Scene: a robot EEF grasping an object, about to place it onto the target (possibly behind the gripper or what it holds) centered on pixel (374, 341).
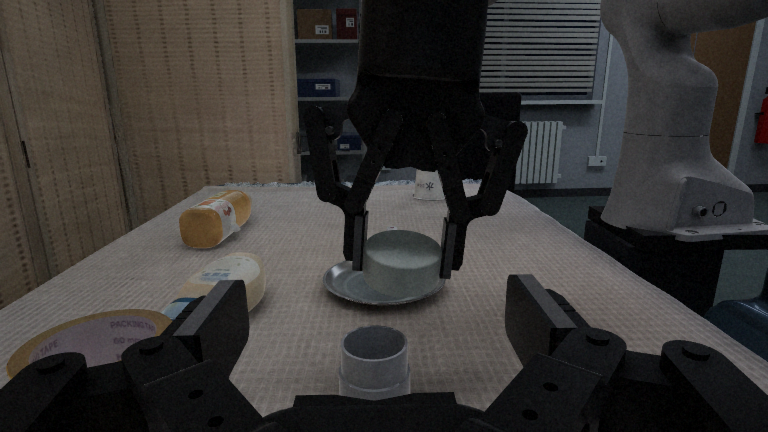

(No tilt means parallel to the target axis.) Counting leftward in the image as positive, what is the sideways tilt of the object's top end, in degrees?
-3.7°
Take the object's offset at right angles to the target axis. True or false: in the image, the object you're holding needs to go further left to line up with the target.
True
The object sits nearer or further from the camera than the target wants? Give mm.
Further, 15.4 mm.
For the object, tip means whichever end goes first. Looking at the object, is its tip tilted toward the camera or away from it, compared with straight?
away
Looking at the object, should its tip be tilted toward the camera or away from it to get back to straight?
toward
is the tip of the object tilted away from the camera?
yes
